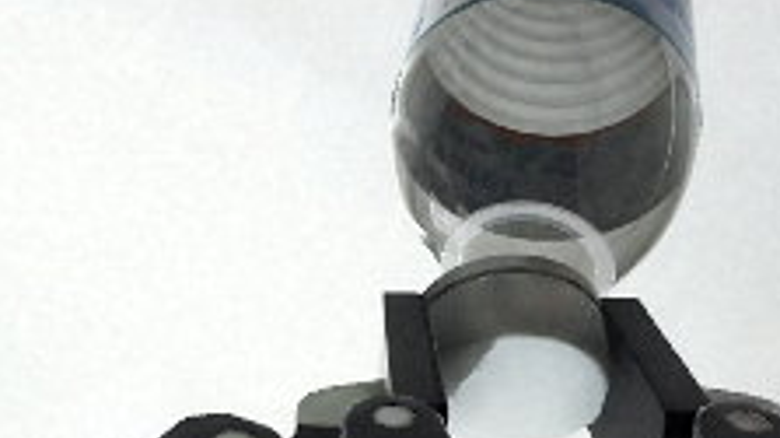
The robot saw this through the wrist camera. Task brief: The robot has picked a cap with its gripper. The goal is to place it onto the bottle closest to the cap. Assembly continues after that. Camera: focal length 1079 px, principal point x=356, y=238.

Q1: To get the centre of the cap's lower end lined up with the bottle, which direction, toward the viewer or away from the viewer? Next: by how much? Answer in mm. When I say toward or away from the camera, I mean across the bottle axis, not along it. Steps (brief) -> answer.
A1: Leading end at x=506, y=322, bottle at x=526, y=272
Gap along the axis ≈ 27.1 mm
Pushed straight on, it lands at x=520, y=210
Its miss has a component of 60.6 px toward the viewer
Scale that way ≈ 4.04 px/mm
Offset = 60.6 / 4.04 = 15.0 mm
So: 15.0 mm away

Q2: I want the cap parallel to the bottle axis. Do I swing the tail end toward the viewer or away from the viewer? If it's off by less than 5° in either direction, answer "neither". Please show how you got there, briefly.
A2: If it were straight, the cap would be seen about 47° from end-on
It's seen about 48° from end-on
Its tail end leans 48 - 47 = 1° away from the viewer, so its leading end points toward the viewer
So: neither

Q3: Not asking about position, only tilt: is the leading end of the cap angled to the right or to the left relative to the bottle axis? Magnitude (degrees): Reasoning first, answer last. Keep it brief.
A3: Leading end at x=506, y=322
10 mm back along its center line: x=512, y=370
If it were straight, that would be at x=500, y=369
The difference has a component of 11.4 px to the right
At about 6.63 px/mm, that's 11.4 / 6.63 = 1.7 mm
Its tail end leans asin(1.7 / 10) = 10° that way, so its leading end points to the left
So: 10° left
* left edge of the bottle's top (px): x=440, y=262
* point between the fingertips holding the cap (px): x=504, y=351
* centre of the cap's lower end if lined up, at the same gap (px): x=514, y=384
